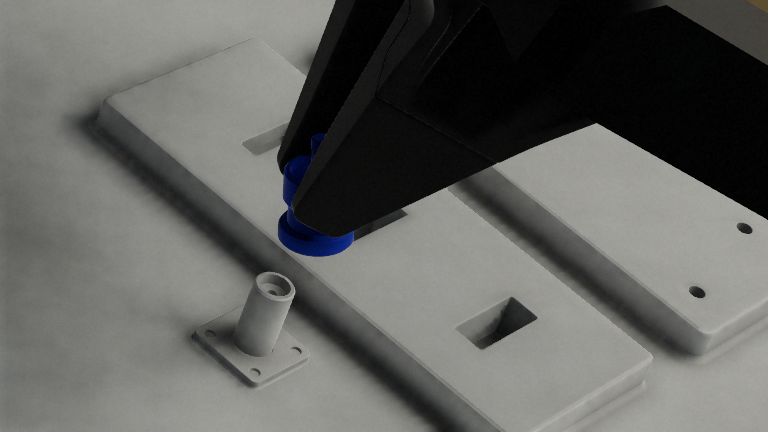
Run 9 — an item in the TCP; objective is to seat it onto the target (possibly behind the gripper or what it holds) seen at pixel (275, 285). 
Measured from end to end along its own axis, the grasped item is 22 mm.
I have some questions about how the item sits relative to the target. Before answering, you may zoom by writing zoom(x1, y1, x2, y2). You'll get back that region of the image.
zoom(240, 110, 490, 360)
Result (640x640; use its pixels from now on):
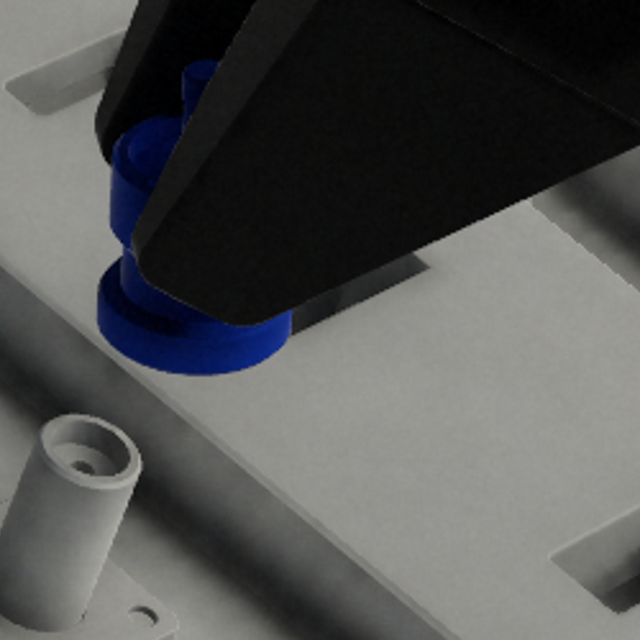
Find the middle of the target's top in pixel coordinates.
(90, 448)
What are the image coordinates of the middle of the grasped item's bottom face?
(193, 326)
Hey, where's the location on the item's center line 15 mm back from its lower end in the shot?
(203, 153)
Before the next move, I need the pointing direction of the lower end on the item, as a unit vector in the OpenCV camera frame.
[-0.06, 0.85, 0.52]
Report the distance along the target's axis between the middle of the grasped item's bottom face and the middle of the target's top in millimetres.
14.4 mm
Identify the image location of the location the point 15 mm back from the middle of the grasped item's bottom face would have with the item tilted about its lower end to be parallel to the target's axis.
(254, 173)
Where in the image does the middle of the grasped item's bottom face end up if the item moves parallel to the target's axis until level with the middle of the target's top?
(136, 468)
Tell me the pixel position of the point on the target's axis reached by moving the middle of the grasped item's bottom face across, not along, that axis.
(146, 306)
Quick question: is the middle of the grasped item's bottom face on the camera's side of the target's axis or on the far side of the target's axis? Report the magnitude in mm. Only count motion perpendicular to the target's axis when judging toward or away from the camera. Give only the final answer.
0.2 mm to the camera's side
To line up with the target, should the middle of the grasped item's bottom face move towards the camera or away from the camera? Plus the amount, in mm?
0.2 mm away
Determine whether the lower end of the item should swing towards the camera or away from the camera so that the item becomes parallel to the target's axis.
Away
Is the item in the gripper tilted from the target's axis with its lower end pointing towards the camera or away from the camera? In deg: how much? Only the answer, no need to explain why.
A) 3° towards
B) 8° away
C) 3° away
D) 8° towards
A
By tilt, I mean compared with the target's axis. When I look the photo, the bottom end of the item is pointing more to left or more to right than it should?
right
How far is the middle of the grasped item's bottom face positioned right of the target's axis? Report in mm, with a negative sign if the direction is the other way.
3.8
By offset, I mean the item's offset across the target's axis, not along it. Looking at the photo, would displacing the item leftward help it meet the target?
Yes
